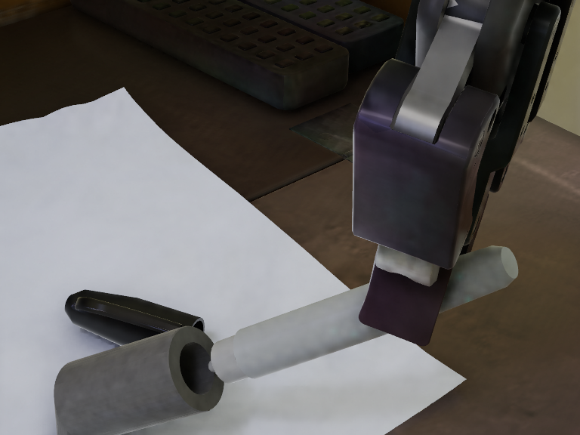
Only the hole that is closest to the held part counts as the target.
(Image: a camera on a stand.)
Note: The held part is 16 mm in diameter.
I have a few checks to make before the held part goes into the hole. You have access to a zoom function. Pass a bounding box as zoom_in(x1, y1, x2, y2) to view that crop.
zoom_in(100, 195, 340, 435)
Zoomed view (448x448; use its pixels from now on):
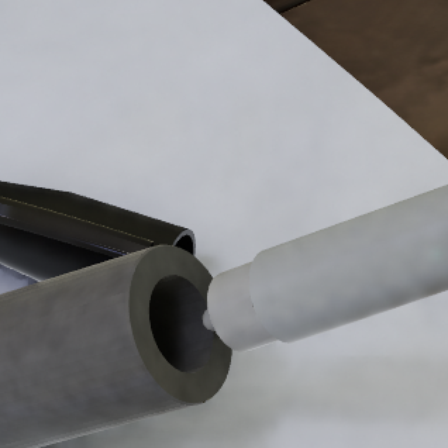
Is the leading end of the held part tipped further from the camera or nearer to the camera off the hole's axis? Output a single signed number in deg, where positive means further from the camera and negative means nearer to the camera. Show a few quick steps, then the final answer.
Leading end at (205, 321)
30 mm back along its center line: (345, 273)
If it were straight, that would be at (348, 280)
The difference has a component of 1.2 px nearer to the camera
At about 3.43 px/mm, that's 1.2 / 3.43 = 0.3 mm
Its back end leans asin(0.3 / 30) = 1° that way, so its leading end points further from the camera
So: 1
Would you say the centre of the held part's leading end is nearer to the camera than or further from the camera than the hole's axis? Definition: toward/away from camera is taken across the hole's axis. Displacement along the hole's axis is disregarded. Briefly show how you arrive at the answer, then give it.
Leading end at (205, 321), hole at (181, 323)
Gap along the axis ≈ 1.5 mm
Pushed straight in, it lands at (198, 323)
Its miss has a component of 15.9 px further from the camera
Scale that way ≈ 3.62 px/mm
Offset = 15.9 / 3.62 = 4.4 mm
So: further
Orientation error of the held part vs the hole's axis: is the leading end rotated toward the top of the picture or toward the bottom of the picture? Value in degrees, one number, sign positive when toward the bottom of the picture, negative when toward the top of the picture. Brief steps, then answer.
Leading end at (205, 321)
30 mm back along its center line: (345, 273)
If it were straight, that would be at (348, 280)
The difference has a component of 7.5 px toward the top of the picture
At about 6.22 px/mm, that's 7.5 / 6.22 = 1.2 mm
Its back end leans asin(1.2 / 30) = 2° that way, so its leading end points toward the bottom of the picture
So: 2
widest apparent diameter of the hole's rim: 100 px
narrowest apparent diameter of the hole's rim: 61 px
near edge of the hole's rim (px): (151, 332)
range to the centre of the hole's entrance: 44.7 cm
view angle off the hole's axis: 53°
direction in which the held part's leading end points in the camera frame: [-0.78, 0.32, 0.53]
